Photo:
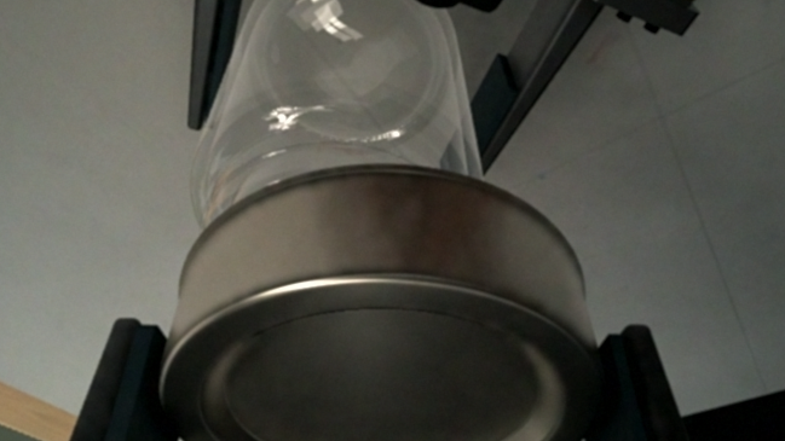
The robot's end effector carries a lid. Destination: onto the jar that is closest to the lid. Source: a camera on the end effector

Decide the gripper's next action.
Shift the lid 10 mm left and 13 mm away from the camera. Then push it straight on.
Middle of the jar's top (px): [333, 278]
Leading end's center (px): [381, 322]
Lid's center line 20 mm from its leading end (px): [381, 419]
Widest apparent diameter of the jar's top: 269 px
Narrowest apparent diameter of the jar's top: 178 px
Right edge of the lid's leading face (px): [574, 330]
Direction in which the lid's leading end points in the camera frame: [0.00, -0.71, 0.70]
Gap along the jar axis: 22 mm
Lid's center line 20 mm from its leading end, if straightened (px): [381, 420]
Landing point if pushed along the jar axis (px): [382, 241]
